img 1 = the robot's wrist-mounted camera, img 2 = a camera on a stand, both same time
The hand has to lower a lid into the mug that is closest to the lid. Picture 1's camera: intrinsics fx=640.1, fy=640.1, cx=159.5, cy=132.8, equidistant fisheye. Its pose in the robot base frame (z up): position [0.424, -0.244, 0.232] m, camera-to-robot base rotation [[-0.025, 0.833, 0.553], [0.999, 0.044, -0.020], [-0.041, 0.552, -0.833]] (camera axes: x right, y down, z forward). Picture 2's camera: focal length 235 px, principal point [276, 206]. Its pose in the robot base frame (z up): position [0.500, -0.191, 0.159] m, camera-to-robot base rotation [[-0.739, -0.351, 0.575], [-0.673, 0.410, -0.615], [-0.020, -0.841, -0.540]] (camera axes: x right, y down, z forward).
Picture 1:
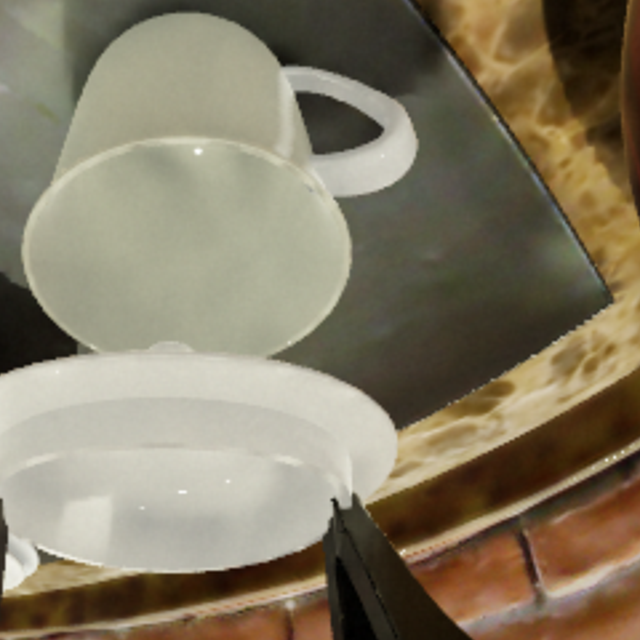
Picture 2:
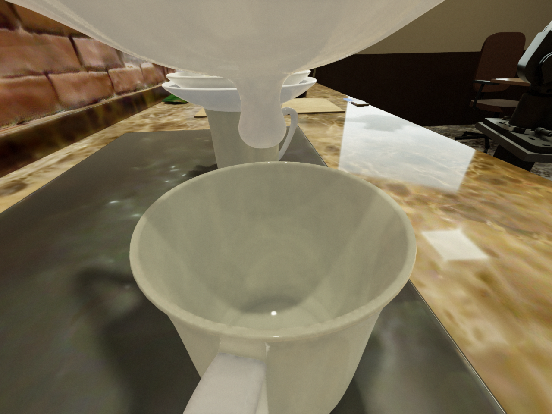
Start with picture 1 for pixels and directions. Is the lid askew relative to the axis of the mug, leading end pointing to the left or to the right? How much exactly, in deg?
left, 1.2°

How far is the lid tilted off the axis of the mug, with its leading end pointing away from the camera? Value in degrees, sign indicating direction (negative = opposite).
-0.5

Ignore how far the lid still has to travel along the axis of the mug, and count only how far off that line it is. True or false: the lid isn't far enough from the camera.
False

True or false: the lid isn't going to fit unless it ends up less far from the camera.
True
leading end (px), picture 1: [170, 349]
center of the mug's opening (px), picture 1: [186, 276]
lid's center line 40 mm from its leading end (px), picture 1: [168, 496]
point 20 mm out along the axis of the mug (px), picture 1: [185, 335]
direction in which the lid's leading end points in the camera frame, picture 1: [0.02, -0.56, 0.83]
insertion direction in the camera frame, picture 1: [0.04, -0.55, 0.83]
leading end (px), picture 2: [263, 146]
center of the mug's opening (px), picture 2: [272, 209]
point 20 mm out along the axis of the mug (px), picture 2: [270, 152]
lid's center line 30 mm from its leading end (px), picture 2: [255, 29]
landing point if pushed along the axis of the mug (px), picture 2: [266, 198]
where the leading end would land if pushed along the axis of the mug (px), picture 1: [172, 291]
